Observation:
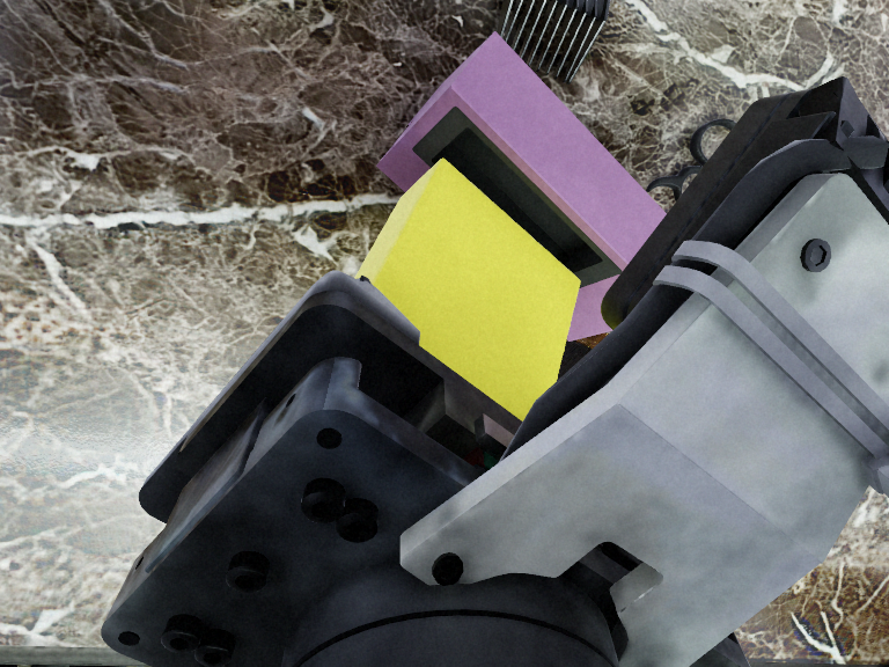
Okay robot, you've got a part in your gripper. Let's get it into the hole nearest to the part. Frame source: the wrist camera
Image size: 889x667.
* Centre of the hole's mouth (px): x=516, y=210
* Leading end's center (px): x=491, y=238
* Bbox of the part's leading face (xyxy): [399, 154, 582, 308]
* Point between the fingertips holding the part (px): x=437, y=358
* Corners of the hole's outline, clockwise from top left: x=430, y=160, x=467, y=126, x=604, y=261, x=556, y=279
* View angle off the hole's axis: 52 degrees
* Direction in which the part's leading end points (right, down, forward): [0.30, -0.73, 0.61]
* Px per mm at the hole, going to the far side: 1.7
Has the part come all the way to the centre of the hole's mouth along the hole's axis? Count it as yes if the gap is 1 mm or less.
No
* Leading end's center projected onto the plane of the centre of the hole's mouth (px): x=509, y=211
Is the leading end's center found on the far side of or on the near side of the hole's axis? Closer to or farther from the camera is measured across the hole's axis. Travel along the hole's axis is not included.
Far side
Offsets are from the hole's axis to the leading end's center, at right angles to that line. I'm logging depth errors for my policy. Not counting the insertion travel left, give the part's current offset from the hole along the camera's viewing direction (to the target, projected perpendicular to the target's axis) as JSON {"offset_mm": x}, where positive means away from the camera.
{"offset_mm": 3.0}
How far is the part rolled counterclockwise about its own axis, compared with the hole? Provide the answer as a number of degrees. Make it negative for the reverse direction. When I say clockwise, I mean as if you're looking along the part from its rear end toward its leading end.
-1
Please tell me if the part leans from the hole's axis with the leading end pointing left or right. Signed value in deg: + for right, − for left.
-8
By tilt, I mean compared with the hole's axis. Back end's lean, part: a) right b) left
a
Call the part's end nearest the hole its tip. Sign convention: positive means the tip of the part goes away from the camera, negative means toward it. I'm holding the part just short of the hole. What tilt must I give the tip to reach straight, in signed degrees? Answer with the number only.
-13
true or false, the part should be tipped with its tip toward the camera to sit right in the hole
true
